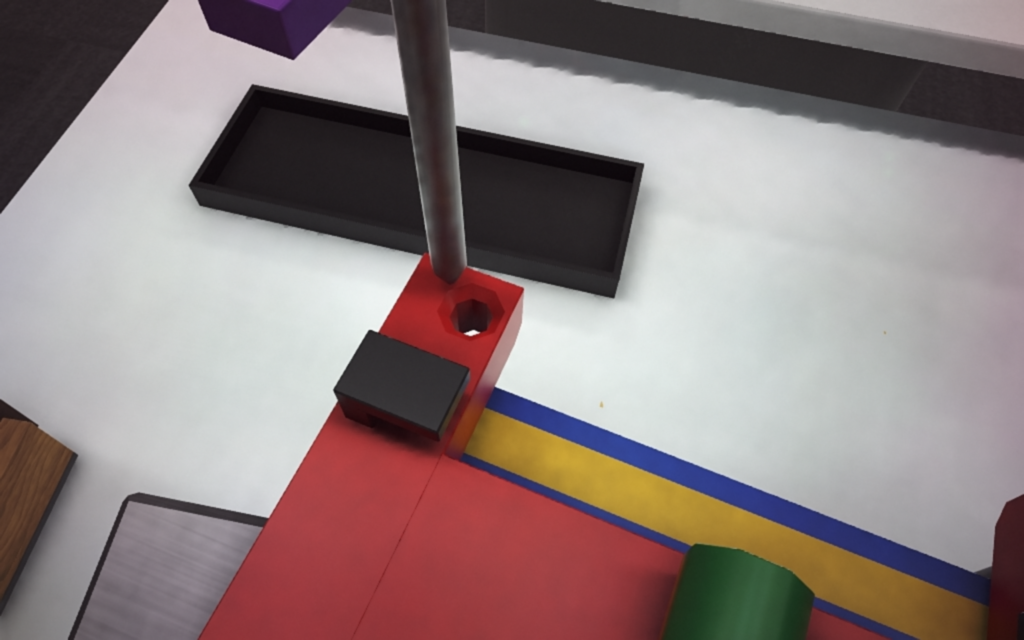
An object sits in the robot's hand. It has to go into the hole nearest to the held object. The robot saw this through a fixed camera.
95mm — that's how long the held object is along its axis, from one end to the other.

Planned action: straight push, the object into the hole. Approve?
Not yet. Move the object 3.2 mm to the right and 6.2 mm toward the viewer. Then slide it straight in.
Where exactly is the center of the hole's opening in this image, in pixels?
(470, 311)
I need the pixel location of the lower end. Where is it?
(450, 280)
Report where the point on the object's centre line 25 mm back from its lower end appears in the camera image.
(440, 188)
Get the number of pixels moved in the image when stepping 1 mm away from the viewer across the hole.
4.7
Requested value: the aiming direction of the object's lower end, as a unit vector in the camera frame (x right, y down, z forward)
[-0.01, 0.52, 0.85]
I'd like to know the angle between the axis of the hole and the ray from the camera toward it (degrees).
31
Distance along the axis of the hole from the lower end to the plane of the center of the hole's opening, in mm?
1.3 mm
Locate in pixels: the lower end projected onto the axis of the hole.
(470, 307)
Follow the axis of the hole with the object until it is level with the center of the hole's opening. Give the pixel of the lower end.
(451, 284)
